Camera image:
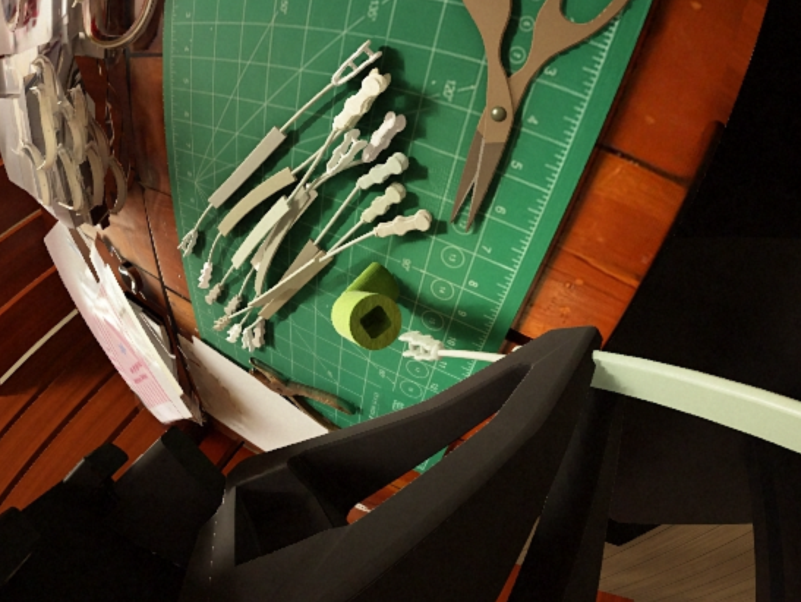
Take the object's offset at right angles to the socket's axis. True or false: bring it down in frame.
False

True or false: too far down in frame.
True

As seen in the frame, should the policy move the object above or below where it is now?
Above

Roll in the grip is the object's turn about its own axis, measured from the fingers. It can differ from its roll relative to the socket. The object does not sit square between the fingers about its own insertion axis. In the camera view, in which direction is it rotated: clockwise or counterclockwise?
Clockwise

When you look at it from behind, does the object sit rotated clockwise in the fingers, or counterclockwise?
clockwise

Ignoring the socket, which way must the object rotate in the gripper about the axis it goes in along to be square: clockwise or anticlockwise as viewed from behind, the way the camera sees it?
anticlockwise

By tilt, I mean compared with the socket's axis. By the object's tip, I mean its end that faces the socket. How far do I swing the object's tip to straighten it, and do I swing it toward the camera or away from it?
2°, toward the camera

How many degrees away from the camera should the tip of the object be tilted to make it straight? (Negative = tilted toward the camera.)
-2°

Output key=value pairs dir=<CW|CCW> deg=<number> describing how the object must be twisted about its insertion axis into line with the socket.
dir=CCW deg=22

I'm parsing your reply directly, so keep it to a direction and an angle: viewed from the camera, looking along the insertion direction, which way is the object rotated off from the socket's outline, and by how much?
clockwise 22°

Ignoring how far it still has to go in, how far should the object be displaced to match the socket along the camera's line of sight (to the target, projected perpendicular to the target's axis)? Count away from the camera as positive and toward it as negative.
-8.7 mm

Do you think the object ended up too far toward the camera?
No
